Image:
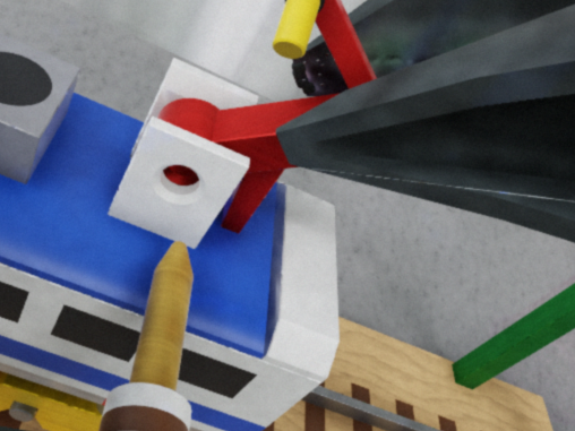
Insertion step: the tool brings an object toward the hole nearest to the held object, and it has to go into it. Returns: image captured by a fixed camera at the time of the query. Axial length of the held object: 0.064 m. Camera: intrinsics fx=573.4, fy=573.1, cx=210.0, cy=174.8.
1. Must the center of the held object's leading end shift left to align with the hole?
Yes
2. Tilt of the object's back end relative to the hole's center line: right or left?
Right
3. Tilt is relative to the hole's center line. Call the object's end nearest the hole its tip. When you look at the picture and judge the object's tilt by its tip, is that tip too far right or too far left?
The tip is too far left.
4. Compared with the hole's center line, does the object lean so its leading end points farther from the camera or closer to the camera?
Farther
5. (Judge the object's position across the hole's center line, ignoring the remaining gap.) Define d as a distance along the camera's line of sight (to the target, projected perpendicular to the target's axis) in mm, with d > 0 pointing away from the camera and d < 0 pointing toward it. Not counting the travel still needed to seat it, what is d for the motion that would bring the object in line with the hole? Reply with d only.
-8.5
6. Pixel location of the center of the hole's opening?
(178, 184)
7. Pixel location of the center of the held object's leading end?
(179, 246)
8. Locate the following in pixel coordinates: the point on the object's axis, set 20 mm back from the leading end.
(164, 325)
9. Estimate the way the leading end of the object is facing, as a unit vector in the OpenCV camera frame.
[0.10, -0.63, 0.77]
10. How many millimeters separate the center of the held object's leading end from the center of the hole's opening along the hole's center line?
9.5 mm
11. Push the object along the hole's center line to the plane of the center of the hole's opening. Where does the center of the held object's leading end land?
(187, 214)
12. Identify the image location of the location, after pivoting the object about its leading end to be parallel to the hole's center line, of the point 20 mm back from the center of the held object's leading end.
(159, 327)
